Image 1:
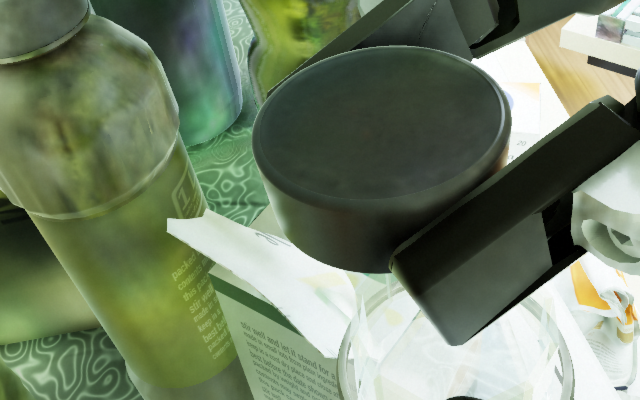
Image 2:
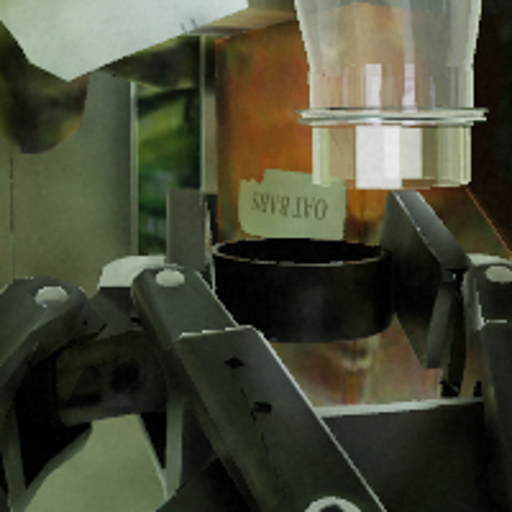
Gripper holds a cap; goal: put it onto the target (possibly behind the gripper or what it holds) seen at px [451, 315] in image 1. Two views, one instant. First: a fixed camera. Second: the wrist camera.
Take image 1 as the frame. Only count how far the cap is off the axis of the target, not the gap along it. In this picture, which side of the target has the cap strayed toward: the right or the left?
It has strayed toward the left.

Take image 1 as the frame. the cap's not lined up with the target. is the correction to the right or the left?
to the right

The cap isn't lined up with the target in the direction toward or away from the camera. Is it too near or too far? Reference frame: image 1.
Too far
